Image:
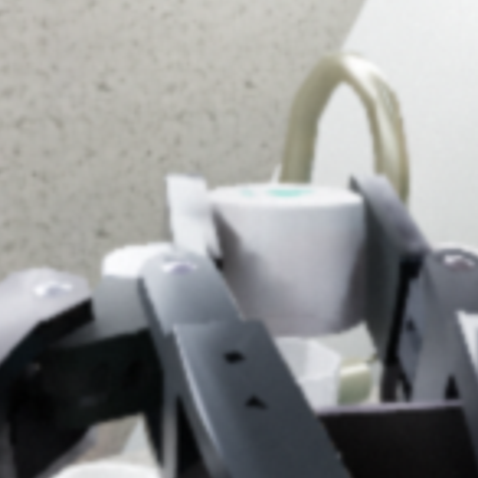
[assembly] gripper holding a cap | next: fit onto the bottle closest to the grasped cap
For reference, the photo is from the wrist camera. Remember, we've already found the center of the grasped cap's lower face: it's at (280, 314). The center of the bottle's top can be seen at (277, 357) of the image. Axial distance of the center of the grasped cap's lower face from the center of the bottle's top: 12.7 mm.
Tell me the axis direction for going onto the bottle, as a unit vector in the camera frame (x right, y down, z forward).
[-0.02, 0.97, 0.22]
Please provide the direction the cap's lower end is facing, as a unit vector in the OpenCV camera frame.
[0.00, 0.99, 0.17]
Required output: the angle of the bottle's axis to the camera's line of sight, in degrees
68
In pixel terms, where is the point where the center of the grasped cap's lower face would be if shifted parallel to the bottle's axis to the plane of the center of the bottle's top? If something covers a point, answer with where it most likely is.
(276, 375)
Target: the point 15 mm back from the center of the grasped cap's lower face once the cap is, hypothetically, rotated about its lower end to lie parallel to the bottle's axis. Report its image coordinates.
(285, 238)
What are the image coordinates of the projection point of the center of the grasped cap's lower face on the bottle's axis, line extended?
(281, 299)
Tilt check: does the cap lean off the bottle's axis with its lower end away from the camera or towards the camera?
Towards
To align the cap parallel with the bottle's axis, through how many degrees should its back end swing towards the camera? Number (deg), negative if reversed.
+3
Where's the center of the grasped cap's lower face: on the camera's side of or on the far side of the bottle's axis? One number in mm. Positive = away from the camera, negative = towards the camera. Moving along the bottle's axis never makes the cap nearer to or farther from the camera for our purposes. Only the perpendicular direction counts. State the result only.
-9.5
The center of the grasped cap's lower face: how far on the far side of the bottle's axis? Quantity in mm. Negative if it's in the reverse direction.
-9.5
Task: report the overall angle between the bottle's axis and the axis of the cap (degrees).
3
